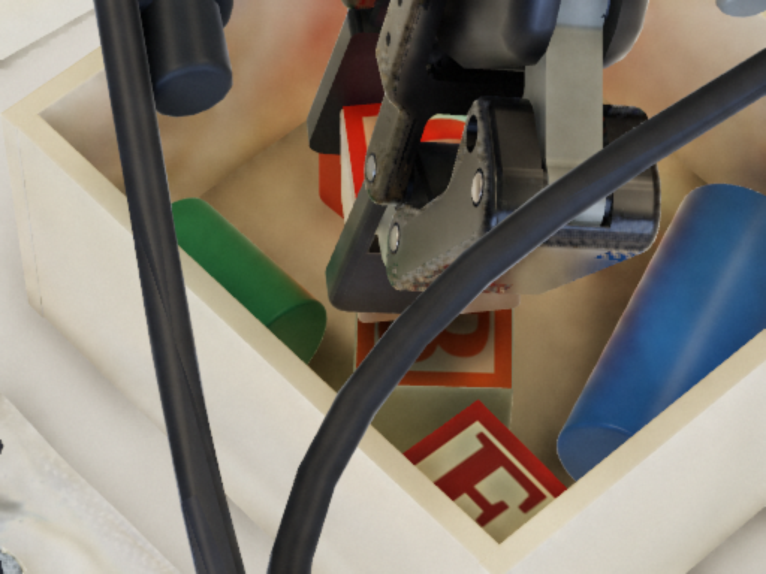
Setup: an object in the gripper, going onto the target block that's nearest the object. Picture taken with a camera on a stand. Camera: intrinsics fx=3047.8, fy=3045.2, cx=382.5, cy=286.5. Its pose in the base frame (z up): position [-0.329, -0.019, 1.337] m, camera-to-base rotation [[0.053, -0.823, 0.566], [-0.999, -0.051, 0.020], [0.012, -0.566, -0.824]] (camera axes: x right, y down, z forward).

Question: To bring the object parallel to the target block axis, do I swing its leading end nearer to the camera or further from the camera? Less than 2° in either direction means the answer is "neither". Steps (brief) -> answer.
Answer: If it were straight, the object would be seen about 35° from end-on
It's seen about 34° from end-on
Its rear end leans 35 - 34 = 1° nearer to the camera, so its leading end points further from the camera
So: neither
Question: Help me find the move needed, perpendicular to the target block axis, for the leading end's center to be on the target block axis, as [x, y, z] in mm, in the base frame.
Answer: [-11.6, -1.6, 0.0]
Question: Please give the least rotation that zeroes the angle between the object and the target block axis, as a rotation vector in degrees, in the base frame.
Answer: [0, 1, 0]
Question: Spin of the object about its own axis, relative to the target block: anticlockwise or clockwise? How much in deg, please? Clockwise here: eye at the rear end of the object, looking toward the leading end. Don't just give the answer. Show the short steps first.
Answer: Across its leading end, its midline runs from [349, 260] to [509, 244]
Matched to the target block, that would run from [348, 250] to [510, 254]
So it's rolled about 8° anticlockwise
So: 8° anticlockwise
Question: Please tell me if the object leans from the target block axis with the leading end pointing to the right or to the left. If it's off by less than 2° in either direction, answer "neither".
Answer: neither
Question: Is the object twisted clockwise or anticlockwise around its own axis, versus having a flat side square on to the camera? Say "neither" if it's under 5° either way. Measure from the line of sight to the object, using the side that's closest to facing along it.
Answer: Anticlockwise
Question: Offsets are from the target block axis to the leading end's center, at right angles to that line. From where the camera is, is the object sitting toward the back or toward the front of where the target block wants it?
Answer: back
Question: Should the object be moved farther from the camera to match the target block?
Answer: No
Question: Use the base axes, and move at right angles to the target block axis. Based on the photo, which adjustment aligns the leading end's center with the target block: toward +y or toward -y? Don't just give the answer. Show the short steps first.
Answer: Move to the right ≈ 1.5 mm, along [0.01, -1.00, 0.00]
Move further from the camera ≈ -11.6 mm, along [1.00, 0.01, 0.00]
y: 1.5 × -1.0 + -11.6 × 0.01 = -1.6 mm
So: -y
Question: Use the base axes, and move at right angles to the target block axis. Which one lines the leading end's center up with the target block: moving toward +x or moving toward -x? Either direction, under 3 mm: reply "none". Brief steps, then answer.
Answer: Move to the right ≈ 1.5 mm, along [0.01, -1.00, 0.00]
Move further from the camera ≈ -11.6 mm, along [1.00, 0.01, 0.00]
x: 1.5 × 0.01 + -11.6 × 1.0 = -11.6 mm
So: -x
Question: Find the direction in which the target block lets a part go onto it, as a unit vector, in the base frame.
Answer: [0.00, 0.00, -1.00]
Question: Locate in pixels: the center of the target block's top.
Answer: [434, 321]
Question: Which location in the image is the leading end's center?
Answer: [429, 252]
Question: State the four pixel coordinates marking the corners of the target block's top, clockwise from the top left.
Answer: [357, 254], [514, 258], [514, 390], [352, 386]
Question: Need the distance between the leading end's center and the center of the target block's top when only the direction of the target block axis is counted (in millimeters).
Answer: 6.0
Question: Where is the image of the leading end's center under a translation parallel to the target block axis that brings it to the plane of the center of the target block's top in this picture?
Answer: [428, 270]
